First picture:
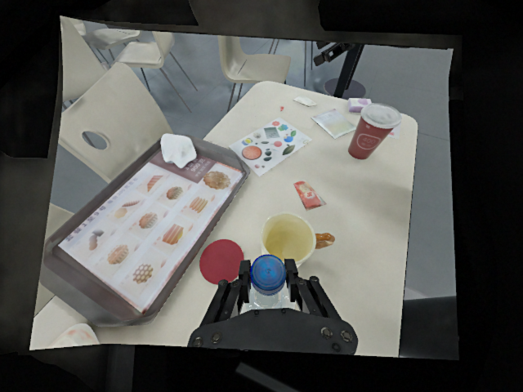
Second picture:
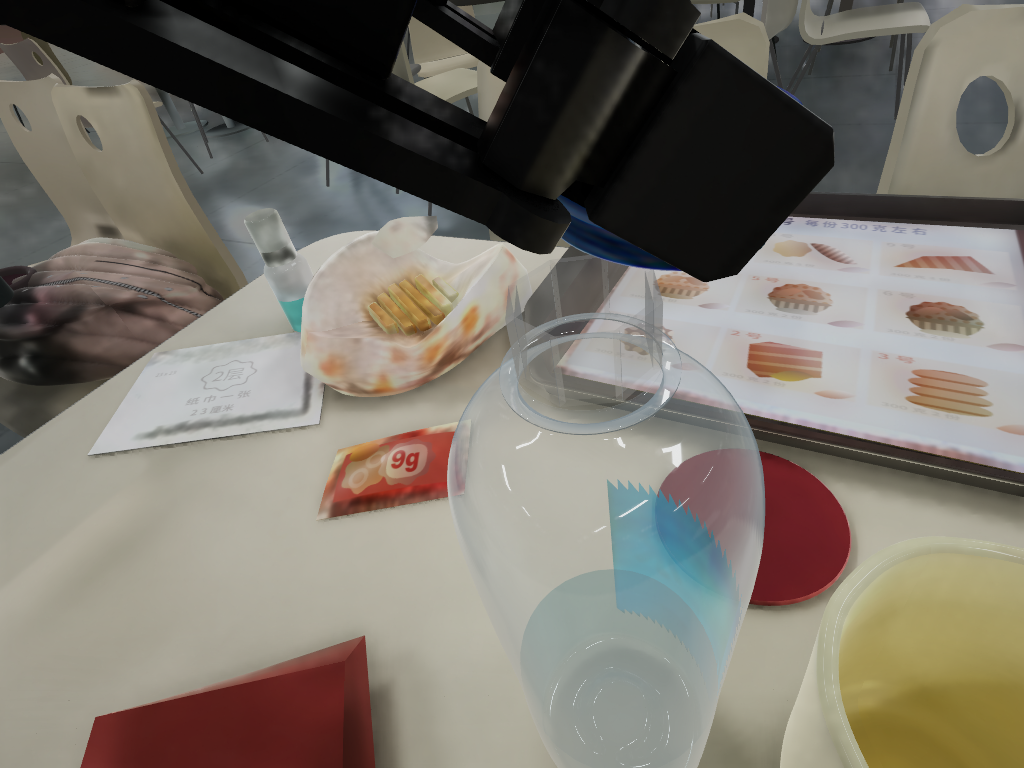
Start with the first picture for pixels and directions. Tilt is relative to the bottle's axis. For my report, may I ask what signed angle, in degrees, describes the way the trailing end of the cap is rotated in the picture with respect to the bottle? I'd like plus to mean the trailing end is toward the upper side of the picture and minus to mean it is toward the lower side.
+10°

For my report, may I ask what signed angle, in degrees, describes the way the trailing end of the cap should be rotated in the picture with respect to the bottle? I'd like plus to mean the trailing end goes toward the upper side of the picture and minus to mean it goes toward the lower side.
-10°

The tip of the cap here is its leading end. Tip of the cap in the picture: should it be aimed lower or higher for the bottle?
higher

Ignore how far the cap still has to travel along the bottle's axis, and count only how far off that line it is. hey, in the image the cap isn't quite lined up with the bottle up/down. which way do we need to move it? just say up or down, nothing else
down
